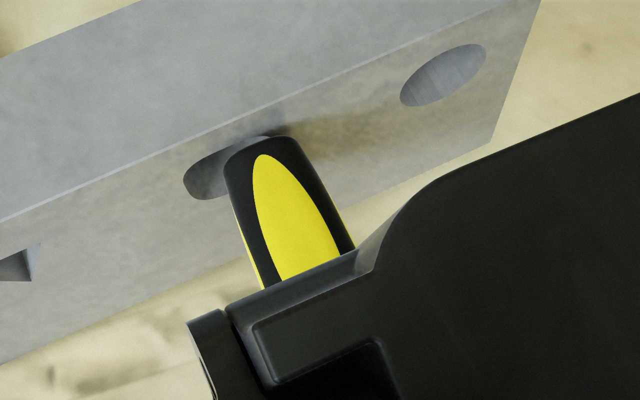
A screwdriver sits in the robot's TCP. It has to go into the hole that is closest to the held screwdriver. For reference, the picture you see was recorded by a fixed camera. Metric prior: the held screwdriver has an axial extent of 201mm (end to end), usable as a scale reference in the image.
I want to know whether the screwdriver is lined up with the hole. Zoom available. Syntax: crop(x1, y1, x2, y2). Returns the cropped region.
crop(130, 70, 380, 320)
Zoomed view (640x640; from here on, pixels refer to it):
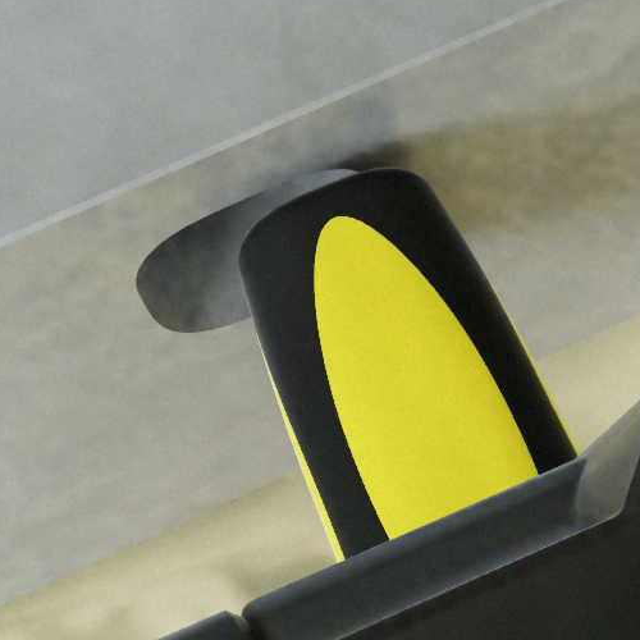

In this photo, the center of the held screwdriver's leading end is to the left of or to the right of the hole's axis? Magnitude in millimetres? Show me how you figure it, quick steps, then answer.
Leading end at (330, 220), hole at (264, 254)
Gap along the axis ≈ 1.7 mm
Pushed straight in, it lands at (324, 208)
Its miss has a component of 73.7 px to the right
Scale that way ≈ 9.18 px/mm
Offset = 73.7 / 9.18 = 8.0 mm
Answer: Right, 8.0 mm

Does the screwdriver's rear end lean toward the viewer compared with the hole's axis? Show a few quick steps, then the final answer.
If it were straight, the screwdriver would be seen about 64° from end-on
It's seen about 61° from end-on
Its rear end leans 64 - 61 = 3° toward the viewer, so its leading end points away from the viewer
Answer: Yes

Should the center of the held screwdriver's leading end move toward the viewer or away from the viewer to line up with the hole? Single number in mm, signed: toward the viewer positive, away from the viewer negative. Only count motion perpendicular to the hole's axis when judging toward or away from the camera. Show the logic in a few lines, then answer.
Leading end at (330, 220), hole at (264, 254)
Gap along the axis ≈ 1.7 mm
Pushed straight in, it lands at (324, 208)
Its miss has a component of 17.4 px toward the viewer
Scale that way ≈ 3.98 px/mm
Offset = 17.4 / 3.98 = 4.4 mm
Answer: -4.4

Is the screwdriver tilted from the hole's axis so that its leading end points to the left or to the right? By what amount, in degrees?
Right, 1 deg

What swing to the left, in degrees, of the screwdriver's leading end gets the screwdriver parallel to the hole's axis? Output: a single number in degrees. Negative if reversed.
1
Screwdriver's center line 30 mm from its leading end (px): (435, 456)
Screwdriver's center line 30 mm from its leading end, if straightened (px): (444, 460)
